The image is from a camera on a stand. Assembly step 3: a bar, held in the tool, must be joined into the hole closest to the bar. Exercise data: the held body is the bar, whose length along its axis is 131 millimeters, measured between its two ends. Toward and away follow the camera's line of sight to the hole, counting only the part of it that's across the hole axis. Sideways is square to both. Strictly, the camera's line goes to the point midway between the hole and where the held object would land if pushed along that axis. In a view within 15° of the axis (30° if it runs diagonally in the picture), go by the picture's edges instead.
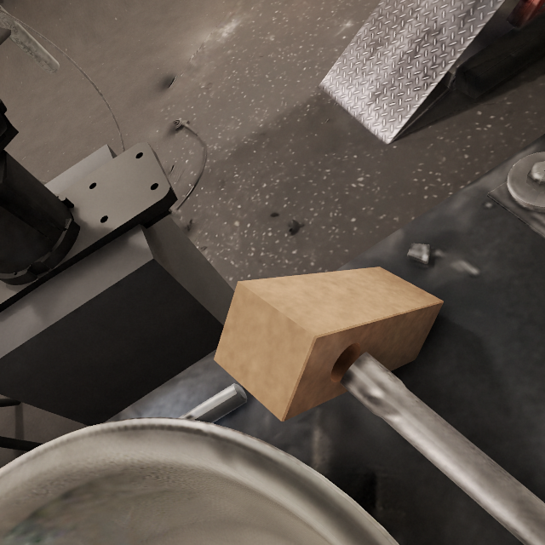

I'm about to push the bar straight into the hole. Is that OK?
No. Swing the bar's rear end 5 deg toward the top of the picture and 12 deg nearer to the camera, pivoting on its leading end. Then guide it straight in.
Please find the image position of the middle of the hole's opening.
[346, 363]
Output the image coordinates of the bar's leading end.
[353, 368]
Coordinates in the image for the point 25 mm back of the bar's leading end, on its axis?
[419, 425]
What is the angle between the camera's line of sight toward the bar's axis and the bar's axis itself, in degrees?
81
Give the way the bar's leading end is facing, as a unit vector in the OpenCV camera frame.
[-0.70, -0.59, 0.41]
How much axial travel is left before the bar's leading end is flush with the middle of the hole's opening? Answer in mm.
3.0 mm
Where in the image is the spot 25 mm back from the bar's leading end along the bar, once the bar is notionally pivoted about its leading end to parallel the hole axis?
[423, 418]
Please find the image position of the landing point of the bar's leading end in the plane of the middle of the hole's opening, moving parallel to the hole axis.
[346, 362]
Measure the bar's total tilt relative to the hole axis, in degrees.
13
